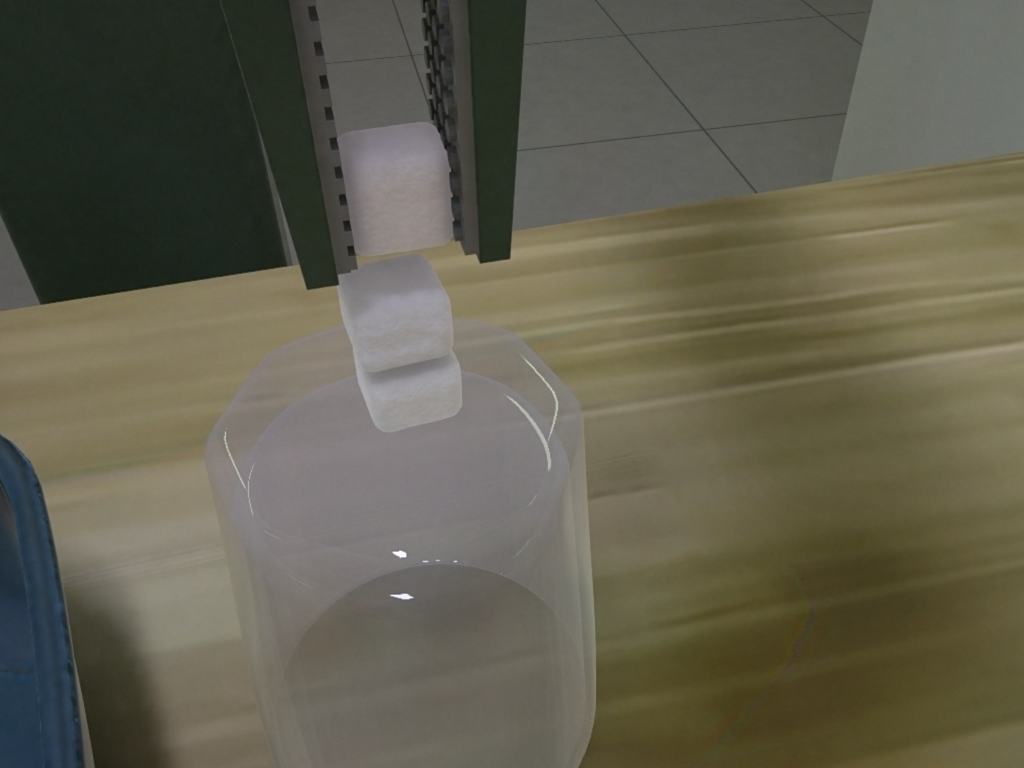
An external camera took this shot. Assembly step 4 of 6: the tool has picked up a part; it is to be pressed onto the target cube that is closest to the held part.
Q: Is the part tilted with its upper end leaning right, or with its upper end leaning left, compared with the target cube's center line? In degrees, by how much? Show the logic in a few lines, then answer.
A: Lower end at x=400, y=235
10 mm back along its center line: x=393, y=178
If it were straight, that would be at x=393, y=178
The difference has a component of 0.3 px left
At about 6.75 px/mm, that's 0.3 / 6.75 = 0.0 mm
Its upper end leans asin(0.0 / 10) = 0° that way
=> 0°
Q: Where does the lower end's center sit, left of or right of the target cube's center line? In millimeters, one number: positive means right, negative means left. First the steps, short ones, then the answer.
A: Lower end at x=400, y=235, target cube at x=391, y=280
Gap along the axis ≈ 7.5 mm
Pushed straight on, it lands at x=404, y=275
Its miss has a component of 13.9 px right
Scale that way ≈ 6.23 px/mm
Offset = 13.9 / 6.23 = 2.2 mm
=> 2.2
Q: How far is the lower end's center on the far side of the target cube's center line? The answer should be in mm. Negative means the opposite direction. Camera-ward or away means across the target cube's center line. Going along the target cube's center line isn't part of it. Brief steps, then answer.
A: Lower end at x=400, y=235, target cube at x=391, y=280
Gap along the axis ≈ 7.5 mm
Pushed straight on, it lands at x=404, y=275
Its miss has a component of 2.9 px away from the camera
Scale that way ≈ 3.54 px/mm
Offset = 2.9 / 3.54 = 0.8 mm
=> 0.8
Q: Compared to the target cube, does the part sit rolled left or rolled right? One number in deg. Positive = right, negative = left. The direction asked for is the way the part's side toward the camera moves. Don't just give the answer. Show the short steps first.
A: Across its lower end, its midline runs from x=350, y=243 to x=449, y=228
Matched to the target cube, that would run from x=351, y=245 to x=447, y=226
So it's rolled about 5° left
=> -5
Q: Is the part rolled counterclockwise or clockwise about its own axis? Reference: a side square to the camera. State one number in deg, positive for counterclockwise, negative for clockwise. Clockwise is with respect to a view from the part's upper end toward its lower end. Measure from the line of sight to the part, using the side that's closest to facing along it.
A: 6
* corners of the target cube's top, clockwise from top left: x=336, y=264, x=423, y=246, x=448, y=296, x=355, y=316
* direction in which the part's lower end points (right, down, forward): [0.01, 0.74, 0.67]
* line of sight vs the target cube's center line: 55°
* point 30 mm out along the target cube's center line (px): x=369, y=102
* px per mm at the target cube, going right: 6.3
